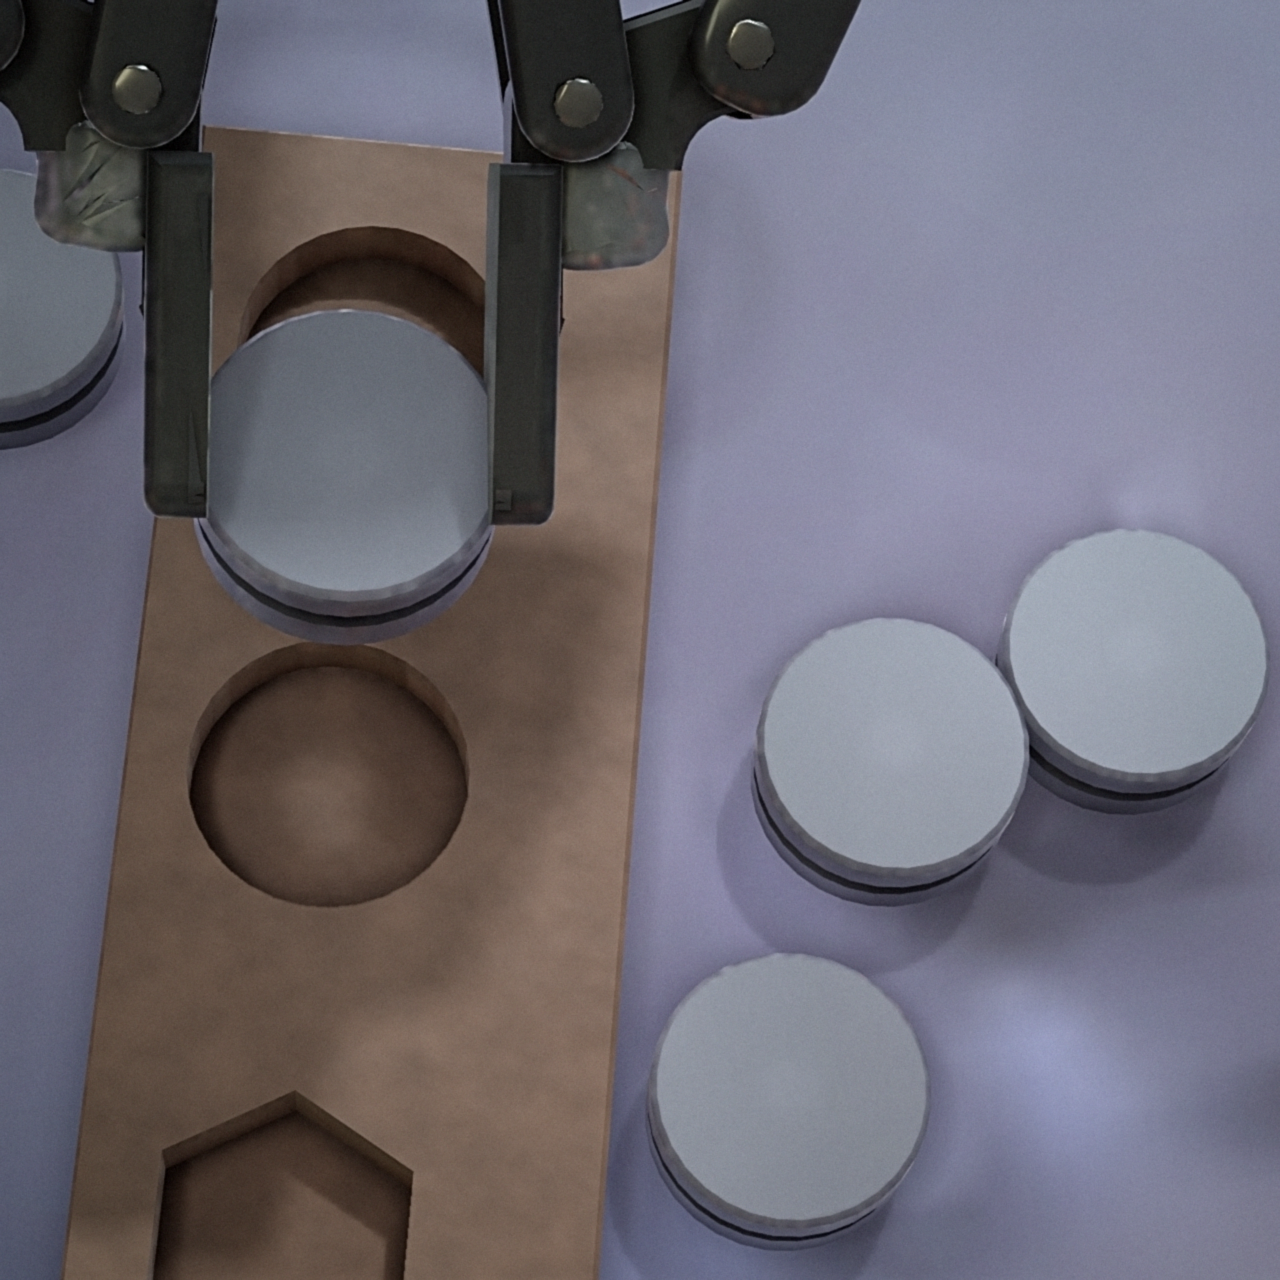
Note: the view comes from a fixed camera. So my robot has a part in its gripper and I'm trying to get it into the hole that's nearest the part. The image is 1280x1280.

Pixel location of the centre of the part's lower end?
(344, 506)
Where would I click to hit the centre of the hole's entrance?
(328, 772)
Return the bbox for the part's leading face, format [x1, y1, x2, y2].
[193, 369, 495, 647]
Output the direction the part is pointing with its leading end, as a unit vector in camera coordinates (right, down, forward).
[-0.10, 0.35, 0.93]
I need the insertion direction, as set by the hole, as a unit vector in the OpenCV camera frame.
[-0.06, 0.35, 0.93]
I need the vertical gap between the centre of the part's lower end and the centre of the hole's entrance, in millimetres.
60 mm
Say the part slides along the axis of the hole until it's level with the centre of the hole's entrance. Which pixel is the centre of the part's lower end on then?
(346, 692)
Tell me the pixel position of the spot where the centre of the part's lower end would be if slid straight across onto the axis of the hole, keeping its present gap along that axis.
(324, 594)
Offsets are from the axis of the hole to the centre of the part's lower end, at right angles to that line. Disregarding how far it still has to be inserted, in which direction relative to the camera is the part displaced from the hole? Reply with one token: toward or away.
away
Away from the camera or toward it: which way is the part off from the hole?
away
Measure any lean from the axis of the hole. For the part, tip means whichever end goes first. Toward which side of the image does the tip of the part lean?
Left
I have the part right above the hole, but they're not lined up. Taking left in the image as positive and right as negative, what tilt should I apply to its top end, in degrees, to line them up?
2°
